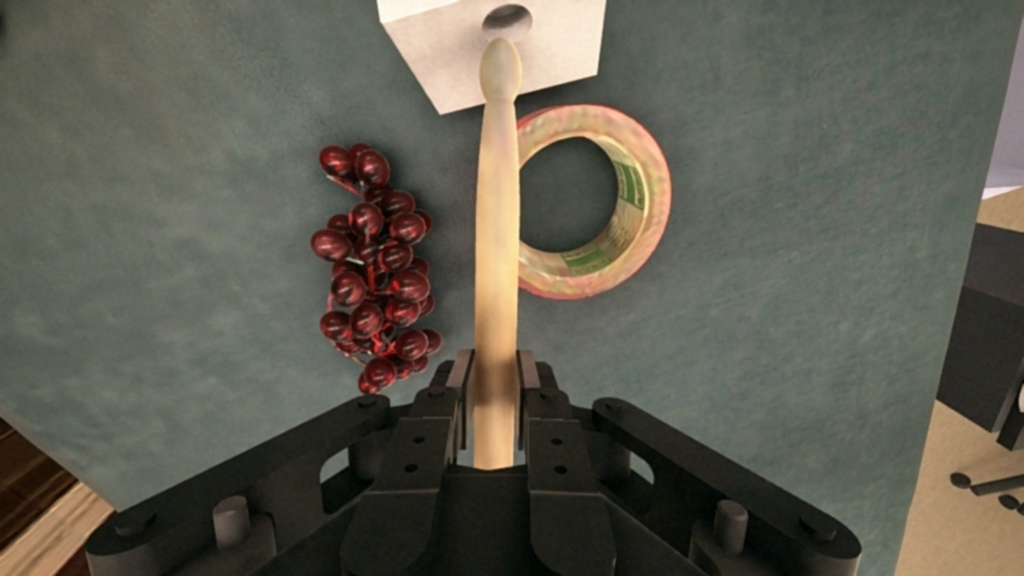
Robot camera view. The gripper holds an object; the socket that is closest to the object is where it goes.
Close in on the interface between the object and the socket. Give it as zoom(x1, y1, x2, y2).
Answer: zoom(370, 0, 630, 260)
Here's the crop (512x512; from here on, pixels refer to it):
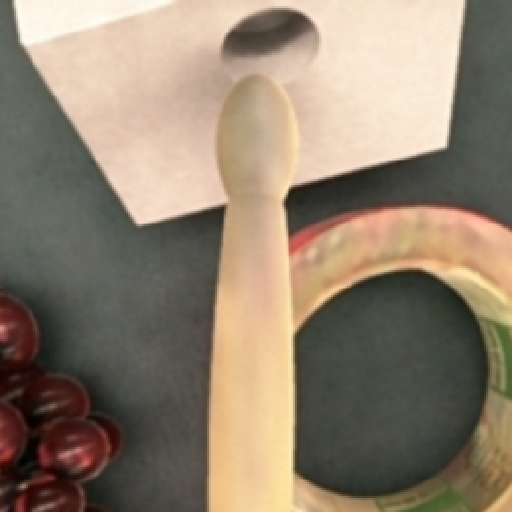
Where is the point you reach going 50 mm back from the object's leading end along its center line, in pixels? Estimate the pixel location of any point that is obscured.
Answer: [252, 366]
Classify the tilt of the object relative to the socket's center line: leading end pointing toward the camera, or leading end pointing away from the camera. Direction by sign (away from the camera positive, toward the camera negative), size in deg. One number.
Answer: -13.8
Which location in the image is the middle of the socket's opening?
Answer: [270, 50]
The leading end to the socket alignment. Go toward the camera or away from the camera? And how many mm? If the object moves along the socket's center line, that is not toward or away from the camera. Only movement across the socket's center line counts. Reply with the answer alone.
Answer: away, 1 mm
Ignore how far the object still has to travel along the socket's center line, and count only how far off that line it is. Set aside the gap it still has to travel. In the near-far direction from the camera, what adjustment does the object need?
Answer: Move it farther from the camera.
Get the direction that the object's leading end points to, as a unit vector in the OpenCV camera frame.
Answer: [0.02, -0.99, -0.17]
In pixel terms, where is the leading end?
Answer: [257, 75]
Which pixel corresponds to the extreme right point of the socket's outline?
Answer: [320, 37]
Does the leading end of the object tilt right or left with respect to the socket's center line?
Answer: right
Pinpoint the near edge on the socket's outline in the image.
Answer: [263, 9]
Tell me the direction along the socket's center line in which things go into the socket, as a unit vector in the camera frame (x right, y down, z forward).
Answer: [-0.17, -0.98, 0.09]
